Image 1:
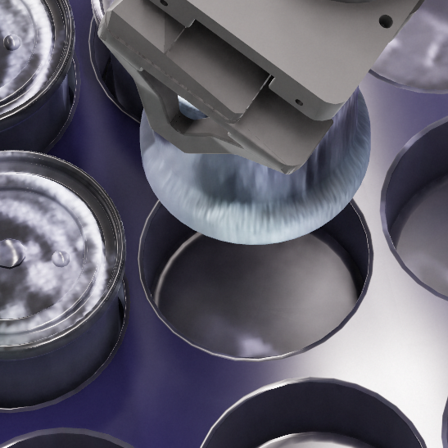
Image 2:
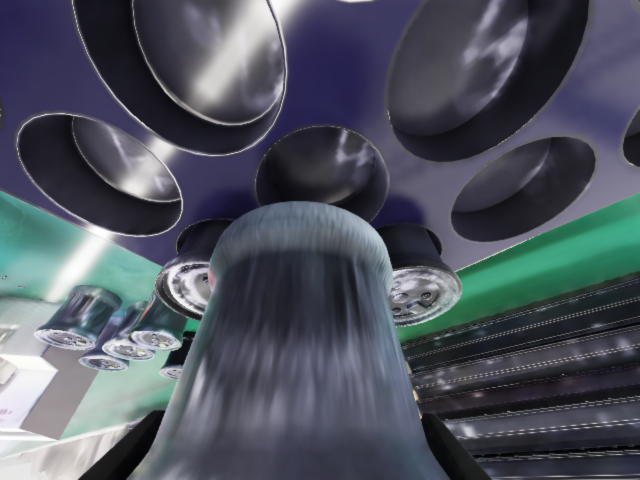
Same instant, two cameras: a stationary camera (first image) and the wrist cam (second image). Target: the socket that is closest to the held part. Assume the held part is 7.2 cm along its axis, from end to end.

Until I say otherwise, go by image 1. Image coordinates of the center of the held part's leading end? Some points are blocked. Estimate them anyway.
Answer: (256, 148)
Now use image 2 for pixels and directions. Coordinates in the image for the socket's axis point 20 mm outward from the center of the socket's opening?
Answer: (321, 215)
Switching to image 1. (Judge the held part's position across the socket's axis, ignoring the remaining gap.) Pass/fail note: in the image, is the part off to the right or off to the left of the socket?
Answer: Off to the right
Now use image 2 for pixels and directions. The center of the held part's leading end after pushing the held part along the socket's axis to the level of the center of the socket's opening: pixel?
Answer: (306, 198)
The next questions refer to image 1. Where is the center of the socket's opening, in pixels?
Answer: (256, 256)
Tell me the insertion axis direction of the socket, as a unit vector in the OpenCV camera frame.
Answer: [-0.03, 0.50, 0.87]
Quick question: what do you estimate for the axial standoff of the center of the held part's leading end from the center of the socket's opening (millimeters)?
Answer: 51 mm
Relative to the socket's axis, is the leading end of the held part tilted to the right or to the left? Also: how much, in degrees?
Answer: 0°
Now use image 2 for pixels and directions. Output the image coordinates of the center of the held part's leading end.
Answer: (303, 267)
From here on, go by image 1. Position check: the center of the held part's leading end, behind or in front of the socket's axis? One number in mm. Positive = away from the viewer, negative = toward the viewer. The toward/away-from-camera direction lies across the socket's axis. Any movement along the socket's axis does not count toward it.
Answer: 9
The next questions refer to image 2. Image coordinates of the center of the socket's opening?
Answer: (321, 193)
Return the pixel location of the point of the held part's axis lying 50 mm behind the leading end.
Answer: (296, 408)
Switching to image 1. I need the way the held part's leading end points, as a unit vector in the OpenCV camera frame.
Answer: [-0.03, 0.50, 0.86]
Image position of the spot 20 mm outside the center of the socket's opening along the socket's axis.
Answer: (255, 224)
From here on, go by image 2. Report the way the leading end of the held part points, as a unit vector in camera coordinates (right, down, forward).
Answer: [-0.01, -0.71, 0.71]
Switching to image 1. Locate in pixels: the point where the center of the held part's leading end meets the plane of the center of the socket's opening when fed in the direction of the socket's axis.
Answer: (260, 231)
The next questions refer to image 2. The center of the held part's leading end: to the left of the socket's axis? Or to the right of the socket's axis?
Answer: left
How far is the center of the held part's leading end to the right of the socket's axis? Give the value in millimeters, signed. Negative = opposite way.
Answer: -8
